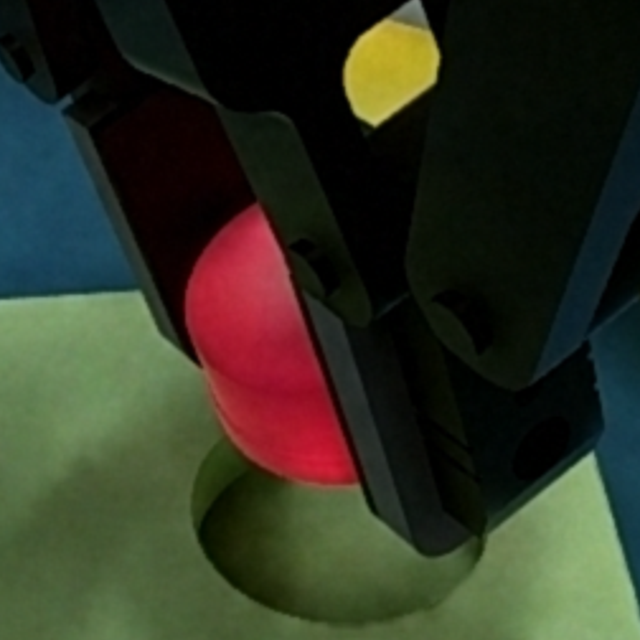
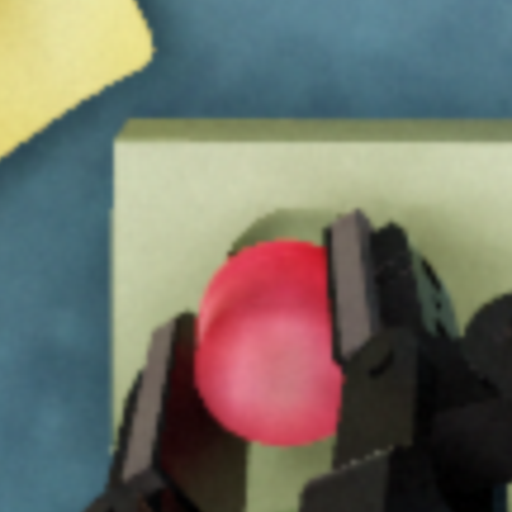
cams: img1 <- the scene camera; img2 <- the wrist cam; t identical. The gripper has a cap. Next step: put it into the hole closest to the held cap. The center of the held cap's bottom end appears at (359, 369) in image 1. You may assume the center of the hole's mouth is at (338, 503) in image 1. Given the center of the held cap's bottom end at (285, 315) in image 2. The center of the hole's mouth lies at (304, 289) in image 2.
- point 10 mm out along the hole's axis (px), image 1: (339, 442)
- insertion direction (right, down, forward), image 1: [0.13, 0.74, 0.67]
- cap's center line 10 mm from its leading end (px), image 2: (285, 354)
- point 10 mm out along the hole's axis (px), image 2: (303, 311)
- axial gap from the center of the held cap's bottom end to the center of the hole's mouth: 1.8 cm
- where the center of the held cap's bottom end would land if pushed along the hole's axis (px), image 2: (288, 277)
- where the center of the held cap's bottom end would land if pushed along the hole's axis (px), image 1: (357, 480)

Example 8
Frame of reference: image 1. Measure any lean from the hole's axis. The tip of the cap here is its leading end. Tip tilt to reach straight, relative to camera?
3° toward the camera.

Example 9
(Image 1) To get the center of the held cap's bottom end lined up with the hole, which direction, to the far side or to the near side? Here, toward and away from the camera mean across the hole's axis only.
near side

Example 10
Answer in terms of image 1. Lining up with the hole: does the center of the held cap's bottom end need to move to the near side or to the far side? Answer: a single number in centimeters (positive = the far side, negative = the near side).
-0.3

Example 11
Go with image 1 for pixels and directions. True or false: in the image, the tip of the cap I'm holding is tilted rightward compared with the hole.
True

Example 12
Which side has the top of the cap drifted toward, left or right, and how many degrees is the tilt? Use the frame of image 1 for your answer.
Left, 13°

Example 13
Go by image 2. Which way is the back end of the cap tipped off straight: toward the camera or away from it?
The back end is tipped away from the camera.

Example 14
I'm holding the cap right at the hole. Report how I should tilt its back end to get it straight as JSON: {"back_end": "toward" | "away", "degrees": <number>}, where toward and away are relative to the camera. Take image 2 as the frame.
{"back_end": "toward", "degrees": 13}

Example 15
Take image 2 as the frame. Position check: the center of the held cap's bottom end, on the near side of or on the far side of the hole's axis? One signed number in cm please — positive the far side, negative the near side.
-0.2
